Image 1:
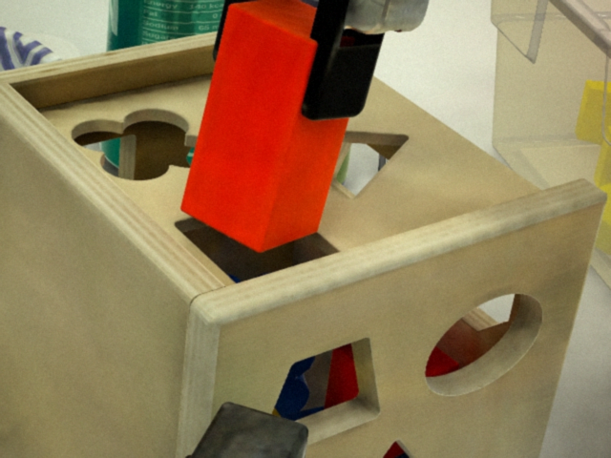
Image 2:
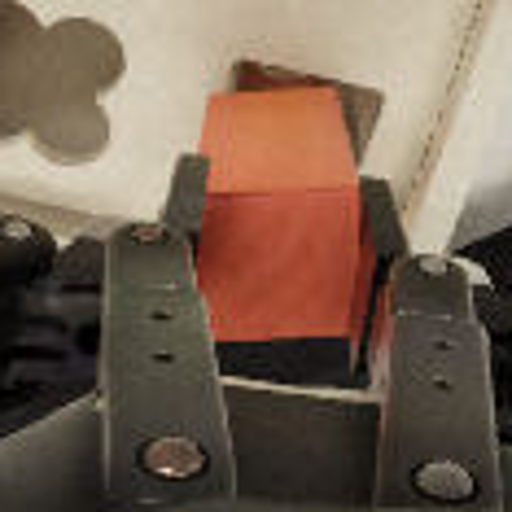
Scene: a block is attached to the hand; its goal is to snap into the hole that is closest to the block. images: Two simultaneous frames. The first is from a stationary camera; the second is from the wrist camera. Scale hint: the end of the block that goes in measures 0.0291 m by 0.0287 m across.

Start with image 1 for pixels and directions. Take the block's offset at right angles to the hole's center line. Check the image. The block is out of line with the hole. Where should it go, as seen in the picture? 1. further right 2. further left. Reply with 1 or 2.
1
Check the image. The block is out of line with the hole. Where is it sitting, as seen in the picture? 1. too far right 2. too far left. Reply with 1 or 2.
2
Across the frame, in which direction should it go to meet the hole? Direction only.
right
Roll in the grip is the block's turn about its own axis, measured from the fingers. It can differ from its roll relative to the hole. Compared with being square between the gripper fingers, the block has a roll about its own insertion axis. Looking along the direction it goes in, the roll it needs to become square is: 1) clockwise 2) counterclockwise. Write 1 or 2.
1
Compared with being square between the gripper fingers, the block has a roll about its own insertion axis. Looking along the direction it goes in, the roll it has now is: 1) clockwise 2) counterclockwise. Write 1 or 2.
2
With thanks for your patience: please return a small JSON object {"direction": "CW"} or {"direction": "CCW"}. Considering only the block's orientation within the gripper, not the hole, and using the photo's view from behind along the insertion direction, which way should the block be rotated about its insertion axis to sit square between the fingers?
{"direction": "CW"}
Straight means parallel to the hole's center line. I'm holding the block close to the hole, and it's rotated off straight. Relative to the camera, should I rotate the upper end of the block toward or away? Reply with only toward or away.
toward
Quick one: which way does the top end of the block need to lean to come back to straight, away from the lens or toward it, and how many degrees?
Toward the lens, 8°
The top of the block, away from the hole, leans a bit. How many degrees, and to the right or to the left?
8° to the right
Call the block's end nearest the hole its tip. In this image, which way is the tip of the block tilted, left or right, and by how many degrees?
Left, 8 degrees
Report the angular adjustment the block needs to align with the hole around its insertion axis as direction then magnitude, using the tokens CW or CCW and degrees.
CW 18
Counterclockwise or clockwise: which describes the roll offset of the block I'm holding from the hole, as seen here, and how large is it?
Counterclockwise, 18°.
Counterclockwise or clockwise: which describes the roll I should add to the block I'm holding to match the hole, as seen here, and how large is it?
Clockwise, 18°.
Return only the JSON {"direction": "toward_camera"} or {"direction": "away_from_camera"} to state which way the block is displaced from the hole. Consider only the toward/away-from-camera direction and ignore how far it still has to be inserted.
{"direction": "away_from_camera"}
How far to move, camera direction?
2.0 mm toward the camera.
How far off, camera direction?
2.0 mm too far from the camera.
